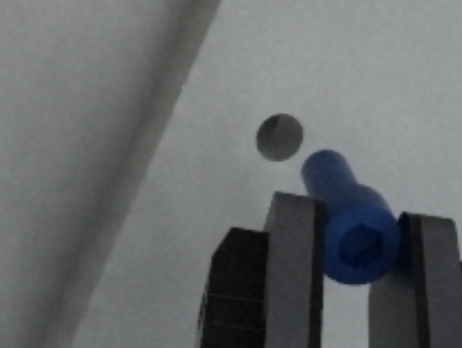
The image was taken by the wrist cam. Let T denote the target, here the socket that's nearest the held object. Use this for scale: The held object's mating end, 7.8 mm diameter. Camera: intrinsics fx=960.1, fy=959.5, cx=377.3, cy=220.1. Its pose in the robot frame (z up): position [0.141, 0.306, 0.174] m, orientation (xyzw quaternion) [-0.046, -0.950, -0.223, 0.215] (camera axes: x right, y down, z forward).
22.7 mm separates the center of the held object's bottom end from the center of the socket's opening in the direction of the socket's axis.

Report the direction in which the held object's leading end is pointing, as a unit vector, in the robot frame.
[-0.21, 0.00, -0.98]
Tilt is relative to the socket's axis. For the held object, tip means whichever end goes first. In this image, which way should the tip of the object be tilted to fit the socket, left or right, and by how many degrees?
Left, 12 degrees
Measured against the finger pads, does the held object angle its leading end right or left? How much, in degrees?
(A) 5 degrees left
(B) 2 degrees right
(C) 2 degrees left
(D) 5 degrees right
A
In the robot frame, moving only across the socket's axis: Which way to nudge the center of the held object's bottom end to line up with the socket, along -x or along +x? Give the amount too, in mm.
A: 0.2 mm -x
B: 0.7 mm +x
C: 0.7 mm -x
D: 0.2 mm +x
C
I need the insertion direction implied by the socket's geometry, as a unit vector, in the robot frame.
[0.00, 0.00, -1.00]
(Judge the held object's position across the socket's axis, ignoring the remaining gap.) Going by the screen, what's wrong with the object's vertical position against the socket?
It's high
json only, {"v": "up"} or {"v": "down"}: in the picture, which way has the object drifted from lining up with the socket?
{"v": "up"}
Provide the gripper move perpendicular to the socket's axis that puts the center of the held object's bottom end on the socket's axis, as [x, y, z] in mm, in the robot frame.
[-0.7, 2.6, 0.0]
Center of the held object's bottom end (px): (324, 171)
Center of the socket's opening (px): (280, 138)
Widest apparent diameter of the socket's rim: 49 px
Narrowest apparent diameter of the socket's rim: 43 px
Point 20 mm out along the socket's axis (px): (322, 178)
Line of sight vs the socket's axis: 29 degrees
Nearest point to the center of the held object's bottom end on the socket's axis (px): (328, 185)
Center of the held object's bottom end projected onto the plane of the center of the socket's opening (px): (275, 125)
